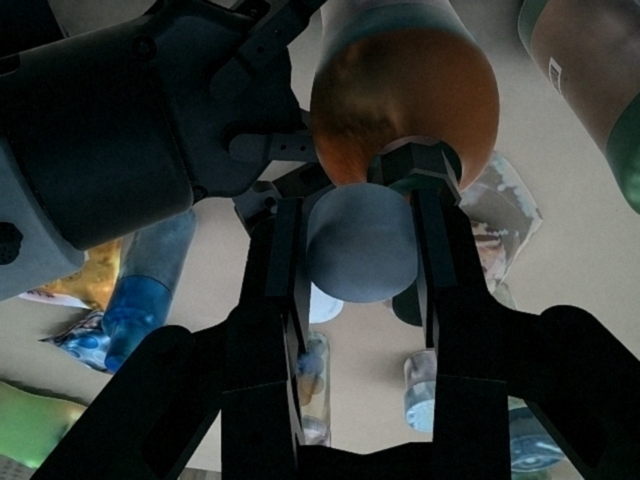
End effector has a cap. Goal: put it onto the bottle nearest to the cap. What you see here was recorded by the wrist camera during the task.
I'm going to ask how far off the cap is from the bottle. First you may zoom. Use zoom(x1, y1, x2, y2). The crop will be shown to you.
zoom(210, 30, 520, 340)
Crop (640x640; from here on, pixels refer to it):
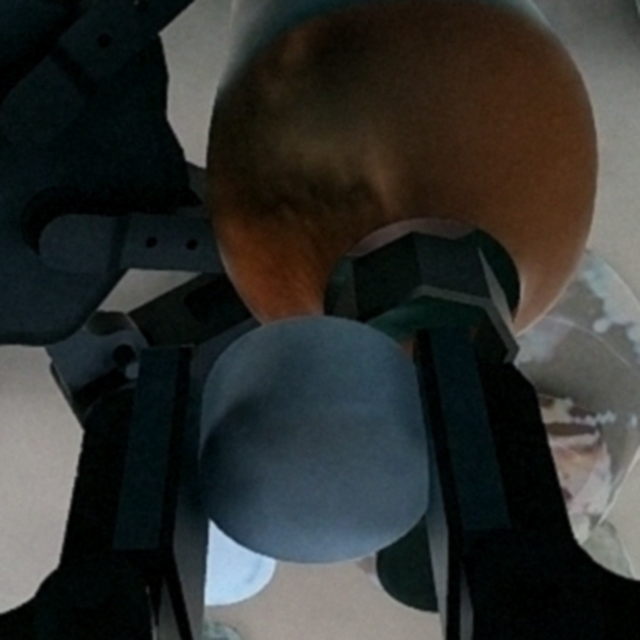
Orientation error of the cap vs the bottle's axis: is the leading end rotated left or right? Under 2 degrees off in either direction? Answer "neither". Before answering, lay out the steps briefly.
Leading end at [312, 398]
10 mm back along its center line: [314, 450]
If it were straight, that would be at [315, 447]
The difference has a component of 1.7 px left
At about 7.8 px/mm, that's 1.7 / 7.8 = 0.2 mm
Its back end leans asin(0.2 / 10) = 1° that way, so its leading end points right
Answer: neither
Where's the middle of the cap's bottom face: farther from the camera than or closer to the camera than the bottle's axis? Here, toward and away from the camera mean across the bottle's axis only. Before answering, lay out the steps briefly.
Leading end at [312, 398], bottle at [428, 360]
Gap along the axis ≈ 3.6 mm
Pushed straight on, it lands at [311, 382]
Its miss has a component of 6.6 px farther from the camera
Scale that way ≈ 5.84 px/mm
Offset = 6.6 / 5.84 = 1.1 mm
Answer: Farther
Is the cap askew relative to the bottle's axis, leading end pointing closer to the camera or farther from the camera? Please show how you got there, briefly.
Leading end at [312, 398]
10 mm back along its center line: [314, 450]
If it were straight, that would be at [315, 447]
The difference has a component of 3.2 px farther from the camera
At about 5.89 px/mm, that's 3.2 / 5.89 = 0.5 mm
Its back end leans asin(0.5 / 10) = 3° that way, so its leading end points closer to the camera
Answer: Closer
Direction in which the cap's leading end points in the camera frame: [0.03, -0.69, 0.72]
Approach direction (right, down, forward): [0.01, -0.65, 0.76]
